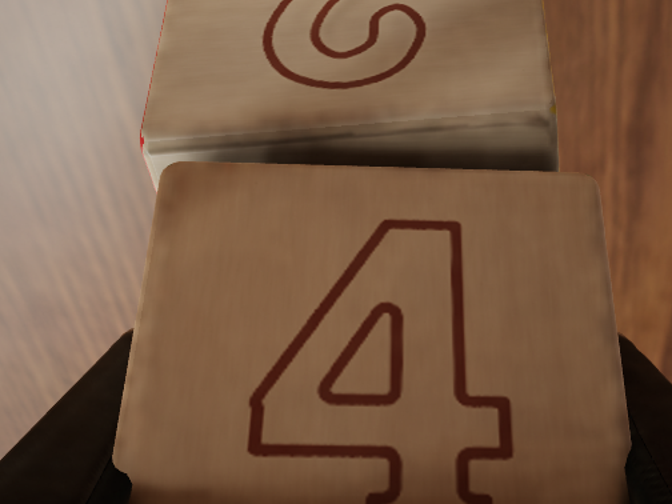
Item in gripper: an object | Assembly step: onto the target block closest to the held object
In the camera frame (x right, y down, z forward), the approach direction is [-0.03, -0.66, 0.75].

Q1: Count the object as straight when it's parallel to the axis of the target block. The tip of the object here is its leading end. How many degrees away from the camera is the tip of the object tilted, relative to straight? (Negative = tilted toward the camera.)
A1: -4°
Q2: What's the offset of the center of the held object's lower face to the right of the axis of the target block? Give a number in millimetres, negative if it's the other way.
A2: +0.4
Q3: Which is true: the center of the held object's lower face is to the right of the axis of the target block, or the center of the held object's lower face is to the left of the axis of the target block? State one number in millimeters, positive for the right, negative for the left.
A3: +0.4
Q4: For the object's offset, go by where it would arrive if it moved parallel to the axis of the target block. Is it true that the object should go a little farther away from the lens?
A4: Yes
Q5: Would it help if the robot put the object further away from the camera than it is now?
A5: Yes
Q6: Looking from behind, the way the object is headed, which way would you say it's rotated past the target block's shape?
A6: Clockwise.
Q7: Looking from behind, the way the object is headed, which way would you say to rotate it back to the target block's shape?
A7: Counterclockwise.
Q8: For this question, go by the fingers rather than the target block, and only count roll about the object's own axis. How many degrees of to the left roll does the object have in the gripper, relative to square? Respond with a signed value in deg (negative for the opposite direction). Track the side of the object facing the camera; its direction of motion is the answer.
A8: 0
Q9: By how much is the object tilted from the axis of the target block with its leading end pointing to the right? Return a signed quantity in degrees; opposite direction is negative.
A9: 0
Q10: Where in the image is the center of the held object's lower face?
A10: [375, 281]
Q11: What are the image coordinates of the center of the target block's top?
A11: [370, 254]
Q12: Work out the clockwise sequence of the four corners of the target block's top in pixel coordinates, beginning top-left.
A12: [132, 143], [559, 108], [569, 347], [216, 373]
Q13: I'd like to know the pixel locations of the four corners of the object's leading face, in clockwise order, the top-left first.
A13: [159, 155], [602, 168], [546, 381], [189, 375]
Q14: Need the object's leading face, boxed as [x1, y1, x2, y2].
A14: [159, 155, 602, 381]
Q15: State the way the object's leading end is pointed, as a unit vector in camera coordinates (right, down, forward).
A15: [-0.02, -0.71, 0.70]
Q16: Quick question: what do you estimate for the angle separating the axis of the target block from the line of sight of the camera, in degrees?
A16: 53
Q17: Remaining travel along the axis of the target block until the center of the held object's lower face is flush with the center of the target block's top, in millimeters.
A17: 3.7 mm
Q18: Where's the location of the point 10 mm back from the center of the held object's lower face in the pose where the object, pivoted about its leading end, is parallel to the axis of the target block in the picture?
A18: [373, 400]
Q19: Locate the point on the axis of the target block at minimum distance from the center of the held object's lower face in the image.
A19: [370, 293]
